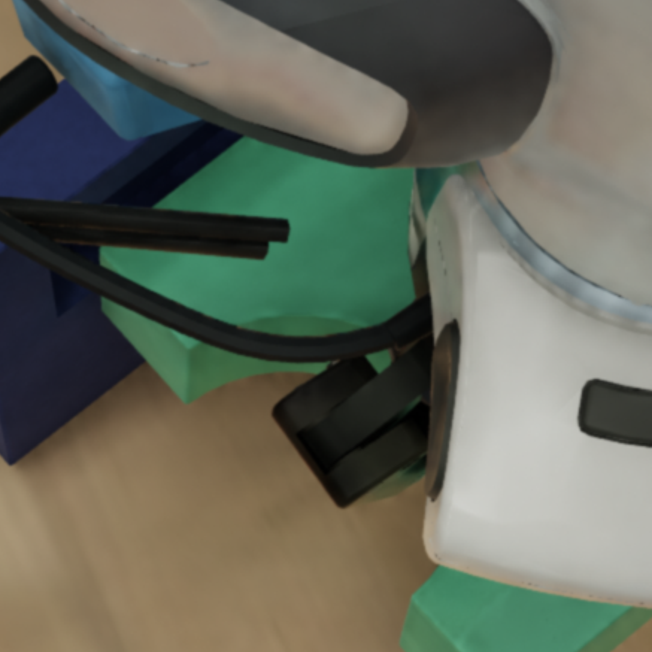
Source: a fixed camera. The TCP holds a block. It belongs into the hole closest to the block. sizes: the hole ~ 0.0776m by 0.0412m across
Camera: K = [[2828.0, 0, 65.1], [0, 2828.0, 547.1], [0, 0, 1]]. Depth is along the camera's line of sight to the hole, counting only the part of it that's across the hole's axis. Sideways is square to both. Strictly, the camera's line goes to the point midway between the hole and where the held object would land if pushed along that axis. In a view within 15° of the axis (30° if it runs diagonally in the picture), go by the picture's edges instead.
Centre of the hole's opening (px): (172,189)
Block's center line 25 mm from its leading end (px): (275,259)
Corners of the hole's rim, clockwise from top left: (45,245), (292,56), (290,138), (57,318)
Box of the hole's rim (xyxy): [45, 56, 292, 318]
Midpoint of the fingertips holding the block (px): (476,389)
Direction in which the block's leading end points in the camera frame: [-0.63, -0.73, 0.27]
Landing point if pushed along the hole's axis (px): (207,185)
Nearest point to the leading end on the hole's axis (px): (177,194)

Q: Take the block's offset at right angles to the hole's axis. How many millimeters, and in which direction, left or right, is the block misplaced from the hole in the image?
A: 6.9 mm, right

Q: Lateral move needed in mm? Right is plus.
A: -6.9 mm

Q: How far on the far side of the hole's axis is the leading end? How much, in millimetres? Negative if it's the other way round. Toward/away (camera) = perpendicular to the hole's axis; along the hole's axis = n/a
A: 14.4

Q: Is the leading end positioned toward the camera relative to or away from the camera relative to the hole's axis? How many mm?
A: 14.4 mm away

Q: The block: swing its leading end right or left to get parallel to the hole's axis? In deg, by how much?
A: 1 degree left

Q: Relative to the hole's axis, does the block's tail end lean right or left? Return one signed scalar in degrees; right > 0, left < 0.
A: -1

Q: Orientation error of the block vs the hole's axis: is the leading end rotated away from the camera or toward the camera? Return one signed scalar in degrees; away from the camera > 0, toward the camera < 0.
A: -2

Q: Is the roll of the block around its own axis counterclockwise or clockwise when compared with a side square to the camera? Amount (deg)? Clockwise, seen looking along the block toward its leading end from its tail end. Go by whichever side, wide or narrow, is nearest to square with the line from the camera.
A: 18 degrees clockwise
